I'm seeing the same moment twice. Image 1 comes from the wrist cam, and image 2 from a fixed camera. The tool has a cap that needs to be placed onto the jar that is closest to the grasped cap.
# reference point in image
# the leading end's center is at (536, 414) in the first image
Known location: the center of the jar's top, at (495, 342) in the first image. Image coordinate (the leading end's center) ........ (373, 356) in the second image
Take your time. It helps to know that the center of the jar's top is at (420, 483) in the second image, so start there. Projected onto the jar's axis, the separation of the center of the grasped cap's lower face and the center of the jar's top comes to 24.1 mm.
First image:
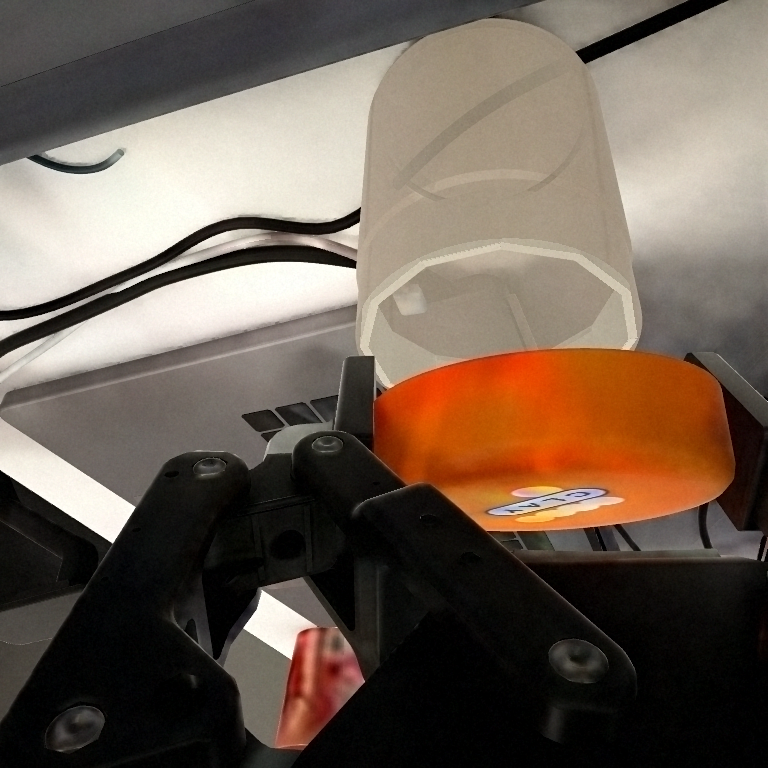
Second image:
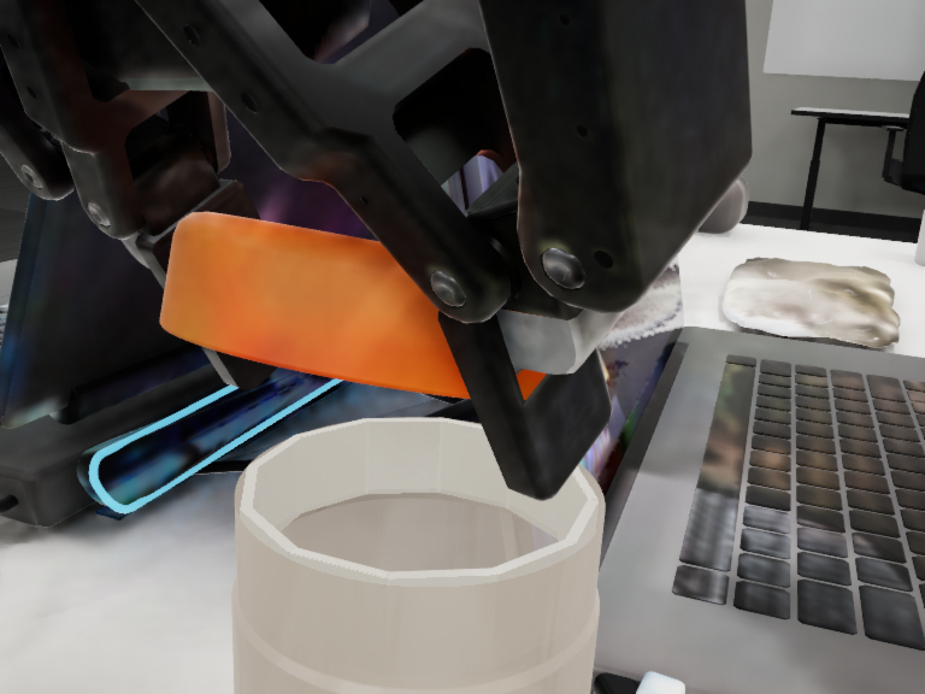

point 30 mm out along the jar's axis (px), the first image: (503, 452)
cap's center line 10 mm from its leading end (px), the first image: (540, 460)
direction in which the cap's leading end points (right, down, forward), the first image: [-0.01, -0.94, 0.35]
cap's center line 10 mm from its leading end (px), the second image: (383, 300)
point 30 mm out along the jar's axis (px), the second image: (426, 326)
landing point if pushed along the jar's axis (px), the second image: (370, 481)
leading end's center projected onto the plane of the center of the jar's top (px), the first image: (527, 326)
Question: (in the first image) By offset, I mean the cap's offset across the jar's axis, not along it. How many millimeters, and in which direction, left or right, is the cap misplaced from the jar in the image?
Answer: 7.7 mm, right
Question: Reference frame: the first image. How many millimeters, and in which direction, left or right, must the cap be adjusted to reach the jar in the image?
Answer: 7.7 mm, left
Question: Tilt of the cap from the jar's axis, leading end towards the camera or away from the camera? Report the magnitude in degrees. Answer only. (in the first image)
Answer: 15° towards
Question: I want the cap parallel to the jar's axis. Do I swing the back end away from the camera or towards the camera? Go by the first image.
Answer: towards
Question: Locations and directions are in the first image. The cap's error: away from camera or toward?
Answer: Toward the camera.
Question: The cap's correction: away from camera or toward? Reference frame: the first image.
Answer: Away from the camera.
